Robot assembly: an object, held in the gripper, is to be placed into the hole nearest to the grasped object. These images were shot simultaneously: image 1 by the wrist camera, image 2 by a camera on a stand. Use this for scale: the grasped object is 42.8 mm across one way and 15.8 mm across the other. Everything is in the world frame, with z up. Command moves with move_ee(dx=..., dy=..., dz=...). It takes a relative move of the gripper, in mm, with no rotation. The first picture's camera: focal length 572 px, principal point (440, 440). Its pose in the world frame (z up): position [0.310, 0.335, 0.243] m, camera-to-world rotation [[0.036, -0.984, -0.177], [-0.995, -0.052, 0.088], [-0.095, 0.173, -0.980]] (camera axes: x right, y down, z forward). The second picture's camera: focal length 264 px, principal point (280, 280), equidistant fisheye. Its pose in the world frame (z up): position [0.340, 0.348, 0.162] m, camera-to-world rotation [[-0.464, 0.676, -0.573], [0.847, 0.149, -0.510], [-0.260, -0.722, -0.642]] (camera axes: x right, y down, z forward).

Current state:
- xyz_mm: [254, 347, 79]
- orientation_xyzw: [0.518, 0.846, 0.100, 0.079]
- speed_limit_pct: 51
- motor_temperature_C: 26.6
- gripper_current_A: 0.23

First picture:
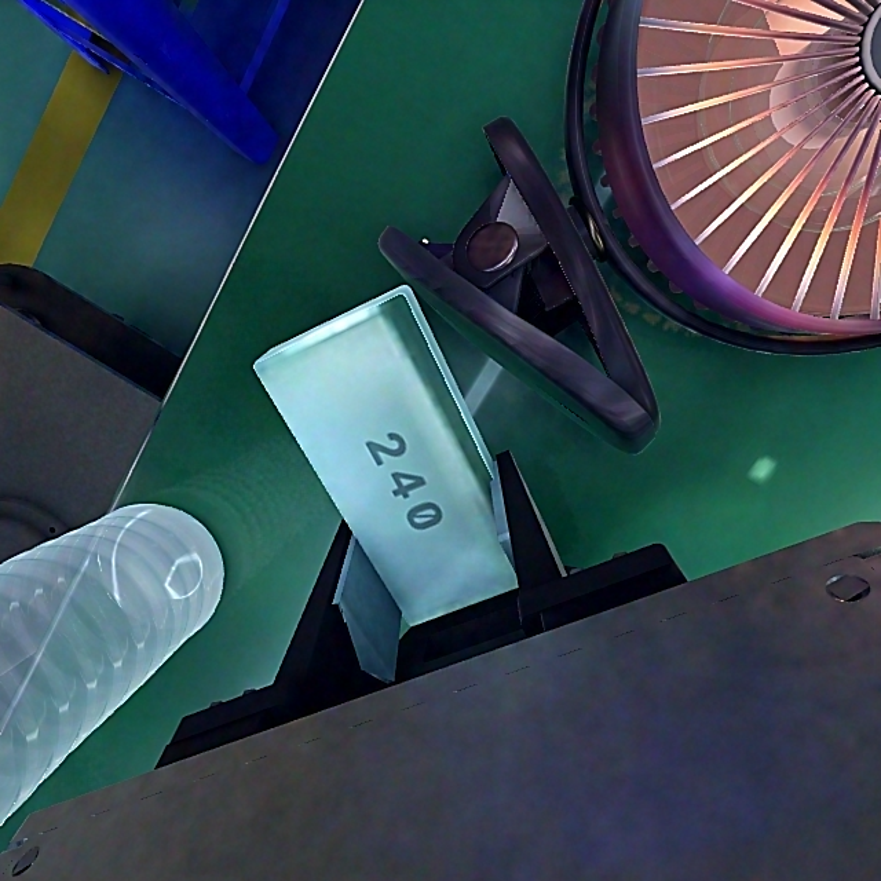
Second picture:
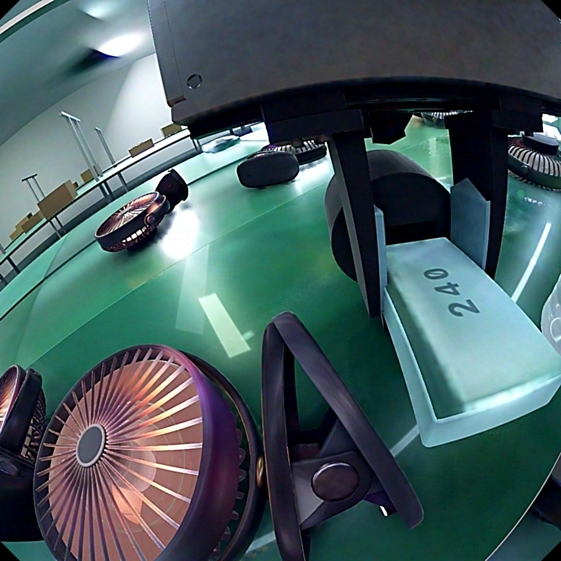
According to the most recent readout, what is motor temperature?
26.6 C
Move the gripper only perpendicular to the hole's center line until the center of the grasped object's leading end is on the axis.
move_ee(dx=0, dy=-1, dz=3)
